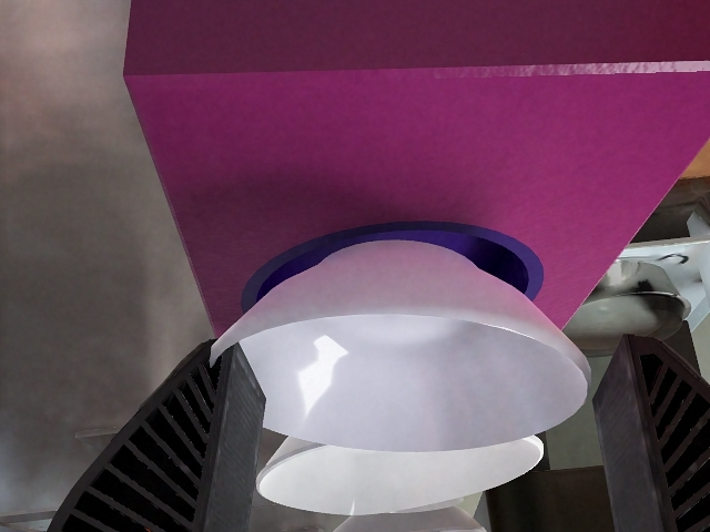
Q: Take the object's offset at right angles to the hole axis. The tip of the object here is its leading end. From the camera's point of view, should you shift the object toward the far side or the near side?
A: The far side
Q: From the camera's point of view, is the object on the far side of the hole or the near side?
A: The near side
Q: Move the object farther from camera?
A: Yes
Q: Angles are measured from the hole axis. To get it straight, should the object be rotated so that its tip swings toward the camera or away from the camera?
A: Toward the camera
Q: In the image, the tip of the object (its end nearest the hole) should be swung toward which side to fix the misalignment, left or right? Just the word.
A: left
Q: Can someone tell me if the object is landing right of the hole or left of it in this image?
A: It's landing right of it.
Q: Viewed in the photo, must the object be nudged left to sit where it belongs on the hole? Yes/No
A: Yes
